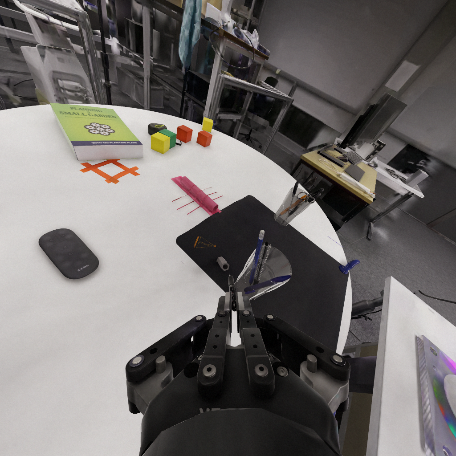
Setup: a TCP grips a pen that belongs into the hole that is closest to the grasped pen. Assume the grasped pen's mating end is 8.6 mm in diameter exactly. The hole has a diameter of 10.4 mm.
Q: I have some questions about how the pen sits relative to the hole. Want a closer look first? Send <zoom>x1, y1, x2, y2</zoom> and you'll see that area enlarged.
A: <zoom>160, 210, 260, 310</zoom>
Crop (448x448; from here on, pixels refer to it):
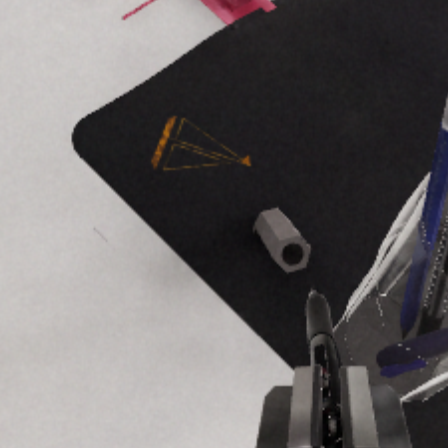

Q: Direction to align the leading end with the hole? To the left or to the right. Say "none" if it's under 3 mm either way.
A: none

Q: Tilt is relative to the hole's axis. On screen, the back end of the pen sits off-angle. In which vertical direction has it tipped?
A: Up

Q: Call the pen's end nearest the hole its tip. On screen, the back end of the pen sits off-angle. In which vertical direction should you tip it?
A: Down

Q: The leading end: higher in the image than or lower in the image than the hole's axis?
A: Lower

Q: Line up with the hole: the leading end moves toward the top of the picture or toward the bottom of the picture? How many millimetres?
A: 2.5 mm up

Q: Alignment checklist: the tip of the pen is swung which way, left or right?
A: right

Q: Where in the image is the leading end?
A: (314, 287)

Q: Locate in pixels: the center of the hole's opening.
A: (292, 254)

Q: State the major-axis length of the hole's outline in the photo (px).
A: 23

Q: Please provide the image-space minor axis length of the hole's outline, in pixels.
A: 21

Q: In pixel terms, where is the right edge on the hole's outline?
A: (303, 253)

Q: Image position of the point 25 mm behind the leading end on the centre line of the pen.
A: (317, 305)

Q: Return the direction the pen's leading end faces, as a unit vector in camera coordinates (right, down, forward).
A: [-0.02, 0.01, 1.00]

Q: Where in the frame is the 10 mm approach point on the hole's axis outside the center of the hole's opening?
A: (297, 260)

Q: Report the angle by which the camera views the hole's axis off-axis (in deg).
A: 19

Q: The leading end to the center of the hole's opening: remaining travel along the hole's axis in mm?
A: Hard to tell from this far: probably 18 to 54 mm. A closer look would settle it.

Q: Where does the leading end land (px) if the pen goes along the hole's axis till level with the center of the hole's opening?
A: (295, 259)

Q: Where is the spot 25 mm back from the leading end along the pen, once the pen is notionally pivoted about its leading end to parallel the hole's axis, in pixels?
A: (329, 309)

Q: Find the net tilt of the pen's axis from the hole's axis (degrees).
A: 11

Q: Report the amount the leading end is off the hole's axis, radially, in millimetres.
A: 2.9
